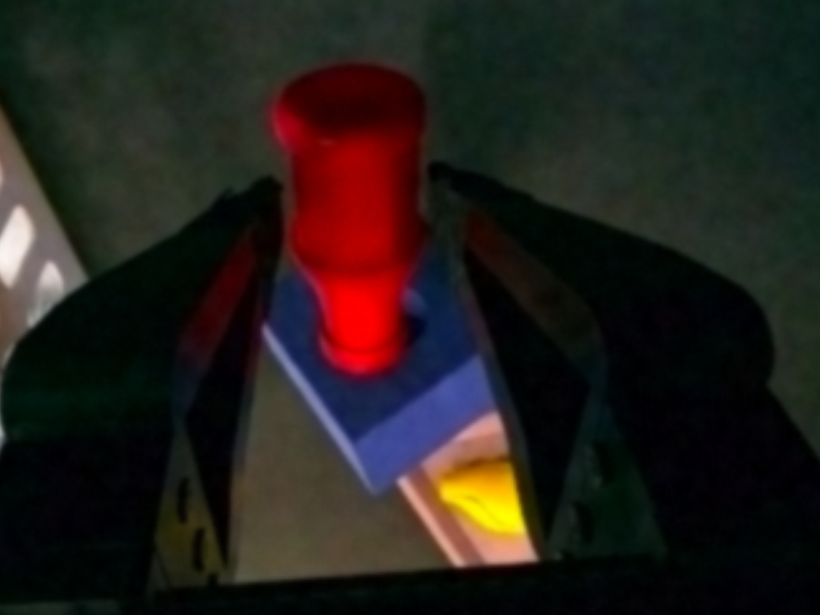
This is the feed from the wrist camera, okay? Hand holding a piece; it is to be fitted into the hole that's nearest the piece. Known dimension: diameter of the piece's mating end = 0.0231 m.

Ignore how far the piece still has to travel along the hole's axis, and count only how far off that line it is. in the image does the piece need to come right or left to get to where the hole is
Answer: right
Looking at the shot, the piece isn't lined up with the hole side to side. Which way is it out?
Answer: Left
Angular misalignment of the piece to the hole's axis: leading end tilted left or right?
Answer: left
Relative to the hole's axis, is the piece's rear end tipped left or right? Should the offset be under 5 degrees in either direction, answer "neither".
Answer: right
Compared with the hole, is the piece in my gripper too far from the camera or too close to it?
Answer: It's too close to the camera.
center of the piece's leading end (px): (363, 340)
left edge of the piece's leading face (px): (322, 349)
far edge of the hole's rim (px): (371, 288)
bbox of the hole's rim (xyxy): [338, 284, 428, 356]
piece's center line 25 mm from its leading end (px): (359, 273)
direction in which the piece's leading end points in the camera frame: [0.06, 0.80, 0.60]
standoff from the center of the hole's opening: 1.27 cm
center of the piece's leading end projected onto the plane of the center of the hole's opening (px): (374, 369)
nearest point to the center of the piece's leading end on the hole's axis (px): (373, 290)
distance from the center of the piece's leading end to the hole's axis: 1.85 cm
